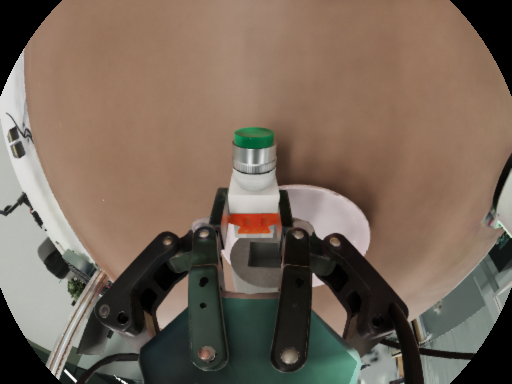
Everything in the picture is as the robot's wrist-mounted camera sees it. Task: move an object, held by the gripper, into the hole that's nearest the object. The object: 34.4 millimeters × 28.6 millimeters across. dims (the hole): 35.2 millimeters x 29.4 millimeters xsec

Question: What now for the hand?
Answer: Turn the object 5° clockwise, as seen from its back end. Move the object 13.2 mm right and 1.3 mm farther from the camera. Then slide it straight in.
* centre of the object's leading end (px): (253, 233)
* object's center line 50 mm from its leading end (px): (254, 179)
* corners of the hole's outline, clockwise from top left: (250, 241), (286, 243), (287, 268), (247, 266)
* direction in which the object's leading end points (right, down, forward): [-0.01, 0.83, 0.56]
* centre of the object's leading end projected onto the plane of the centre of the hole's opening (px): (253, 254)
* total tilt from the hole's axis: 1°
